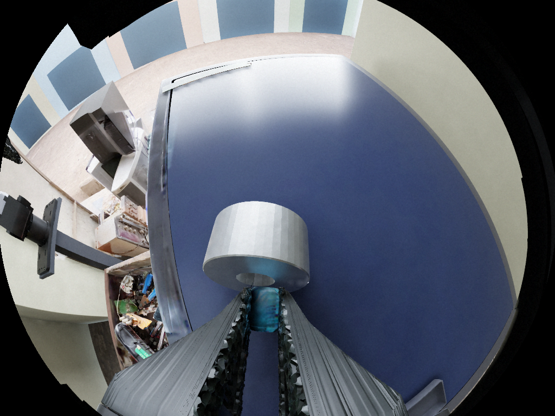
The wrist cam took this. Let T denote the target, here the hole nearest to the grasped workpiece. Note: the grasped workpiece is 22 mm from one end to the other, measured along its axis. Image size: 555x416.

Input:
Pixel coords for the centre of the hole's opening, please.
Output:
[255, 280]
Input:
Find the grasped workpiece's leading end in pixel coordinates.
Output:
[266, 288]
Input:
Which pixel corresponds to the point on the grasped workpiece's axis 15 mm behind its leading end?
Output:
[264, 317]
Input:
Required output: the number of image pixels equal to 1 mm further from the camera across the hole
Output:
0.6
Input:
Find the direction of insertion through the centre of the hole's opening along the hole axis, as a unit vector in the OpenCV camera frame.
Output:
[0.05, -0.75, 0.66]
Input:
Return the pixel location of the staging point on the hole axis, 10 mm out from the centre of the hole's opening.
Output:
[253, 297]
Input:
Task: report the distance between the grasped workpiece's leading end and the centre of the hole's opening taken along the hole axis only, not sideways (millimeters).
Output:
5 mm
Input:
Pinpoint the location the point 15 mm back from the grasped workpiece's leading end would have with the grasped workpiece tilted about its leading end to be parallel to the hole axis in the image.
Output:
[264, 316]
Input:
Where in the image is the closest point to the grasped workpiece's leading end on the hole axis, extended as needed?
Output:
[254, 289]
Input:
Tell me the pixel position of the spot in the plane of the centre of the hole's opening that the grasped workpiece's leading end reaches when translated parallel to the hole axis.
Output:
[267, 278]
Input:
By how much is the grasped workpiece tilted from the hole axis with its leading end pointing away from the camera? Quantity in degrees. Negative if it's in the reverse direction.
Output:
-11
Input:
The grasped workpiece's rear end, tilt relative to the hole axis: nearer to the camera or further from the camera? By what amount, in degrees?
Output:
further, 11 degrees
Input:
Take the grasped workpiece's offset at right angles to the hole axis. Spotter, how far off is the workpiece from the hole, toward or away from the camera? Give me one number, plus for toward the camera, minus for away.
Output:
+4 mm
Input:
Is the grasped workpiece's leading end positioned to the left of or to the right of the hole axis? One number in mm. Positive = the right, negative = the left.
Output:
6
